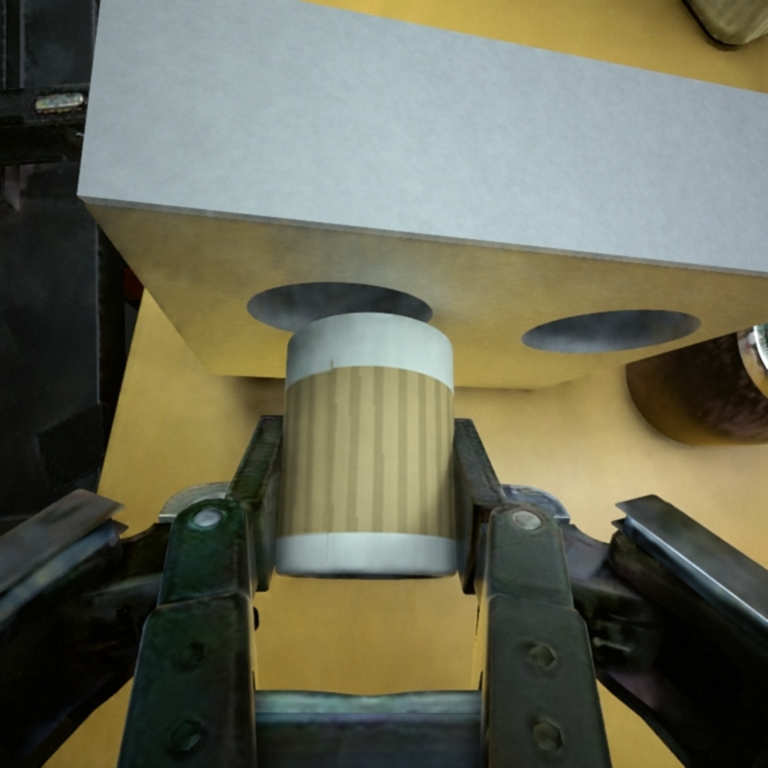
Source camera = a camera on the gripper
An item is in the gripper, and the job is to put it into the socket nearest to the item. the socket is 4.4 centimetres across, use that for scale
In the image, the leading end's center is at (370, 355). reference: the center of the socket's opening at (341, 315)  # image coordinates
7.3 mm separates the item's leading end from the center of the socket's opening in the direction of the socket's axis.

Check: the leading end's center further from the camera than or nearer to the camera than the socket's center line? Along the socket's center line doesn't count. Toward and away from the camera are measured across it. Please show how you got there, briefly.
Leading end at (370, 355), socket at (341, 315)
Gap along the axis ≈ 7.3 mm
Pushed straight in, it lands at (370, 328)
Its miss has a component of 12.0 px further from the camera
Scale that way ≈ 1.13 px/mm
Offset = 12.0 / 1.13 = 10.6 mm
Final answer: further
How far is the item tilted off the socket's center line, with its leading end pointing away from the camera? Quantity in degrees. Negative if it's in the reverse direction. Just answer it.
14
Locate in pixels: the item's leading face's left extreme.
(287, 352)
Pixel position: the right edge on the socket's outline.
(431, 317)
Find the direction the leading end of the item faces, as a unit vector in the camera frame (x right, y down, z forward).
[0.01, -0.92, 0.39]
